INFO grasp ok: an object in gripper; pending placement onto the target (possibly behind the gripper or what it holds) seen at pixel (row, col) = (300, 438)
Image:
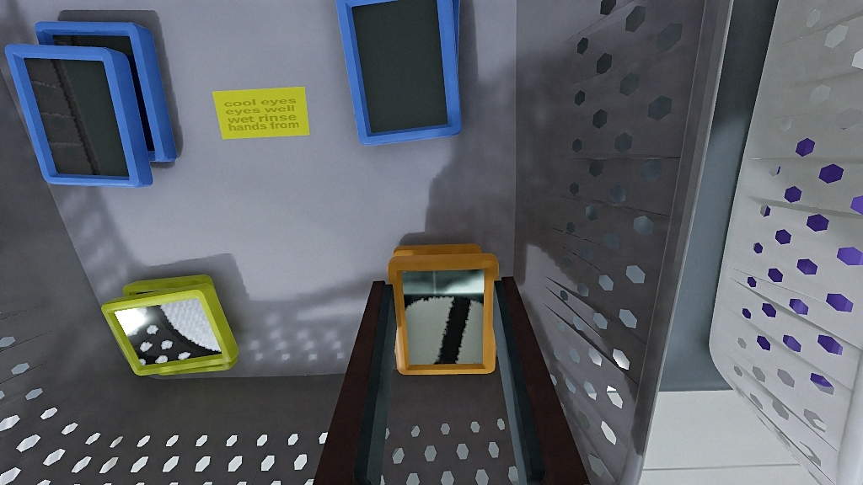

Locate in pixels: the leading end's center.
(444, 312)

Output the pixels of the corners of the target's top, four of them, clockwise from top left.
(391, 249), (482, 247), (481, 346), (399, 348)

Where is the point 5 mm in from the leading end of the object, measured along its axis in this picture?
(444, 319)

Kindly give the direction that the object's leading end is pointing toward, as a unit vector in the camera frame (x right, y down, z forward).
[0.03, -0.34, 0.94]

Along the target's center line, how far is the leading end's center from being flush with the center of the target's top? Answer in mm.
21 mm

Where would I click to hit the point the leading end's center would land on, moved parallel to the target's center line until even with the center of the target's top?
(442, 290)

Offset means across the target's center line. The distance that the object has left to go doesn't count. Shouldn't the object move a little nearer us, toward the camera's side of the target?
No

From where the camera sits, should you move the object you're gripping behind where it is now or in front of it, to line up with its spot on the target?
Behind

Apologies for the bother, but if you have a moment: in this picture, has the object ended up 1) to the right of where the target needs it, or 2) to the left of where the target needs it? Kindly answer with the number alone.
1

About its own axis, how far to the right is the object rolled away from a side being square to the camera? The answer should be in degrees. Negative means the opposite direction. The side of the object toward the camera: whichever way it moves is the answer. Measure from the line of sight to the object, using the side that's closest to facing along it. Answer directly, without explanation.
-1

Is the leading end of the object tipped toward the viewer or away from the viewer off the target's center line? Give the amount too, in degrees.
Toward, 4°

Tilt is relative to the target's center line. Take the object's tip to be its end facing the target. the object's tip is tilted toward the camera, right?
yes

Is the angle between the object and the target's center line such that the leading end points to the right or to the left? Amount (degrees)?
Right, 1°
